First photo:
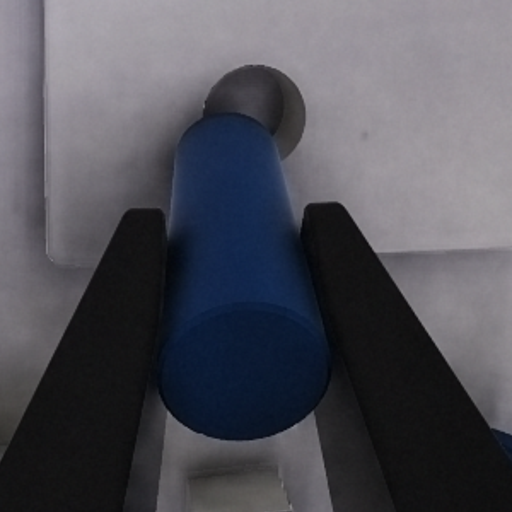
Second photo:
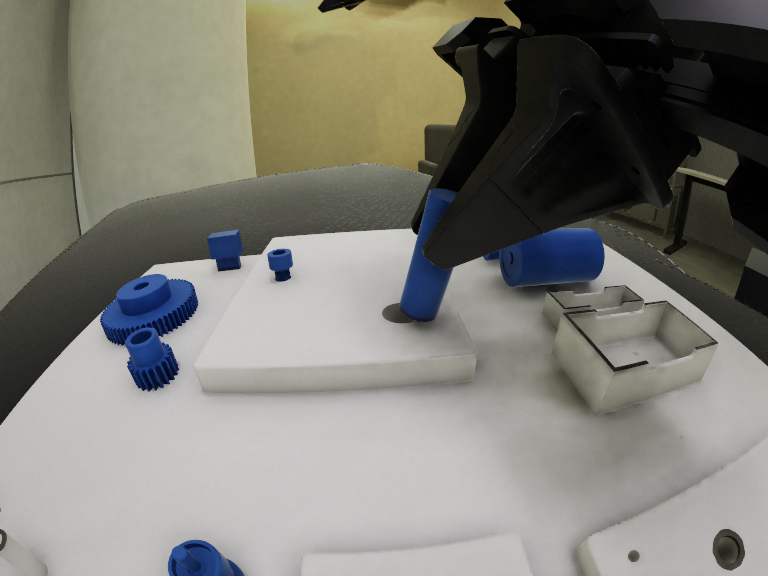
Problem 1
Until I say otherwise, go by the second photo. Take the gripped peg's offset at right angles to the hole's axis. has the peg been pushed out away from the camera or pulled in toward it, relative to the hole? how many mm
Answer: pulled in toward the camera, 4.2 mm

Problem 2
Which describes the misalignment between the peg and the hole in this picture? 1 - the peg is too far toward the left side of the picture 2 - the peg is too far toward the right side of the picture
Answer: 2

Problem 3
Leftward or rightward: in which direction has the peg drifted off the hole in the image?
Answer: Rightward

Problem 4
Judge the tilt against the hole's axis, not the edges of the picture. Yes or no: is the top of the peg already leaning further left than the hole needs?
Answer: no

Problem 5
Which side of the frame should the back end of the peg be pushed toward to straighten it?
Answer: Left

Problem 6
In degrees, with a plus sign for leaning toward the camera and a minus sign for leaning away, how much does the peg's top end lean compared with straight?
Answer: +6°

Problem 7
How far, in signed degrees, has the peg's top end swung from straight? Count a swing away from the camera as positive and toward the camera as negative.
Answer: -6°
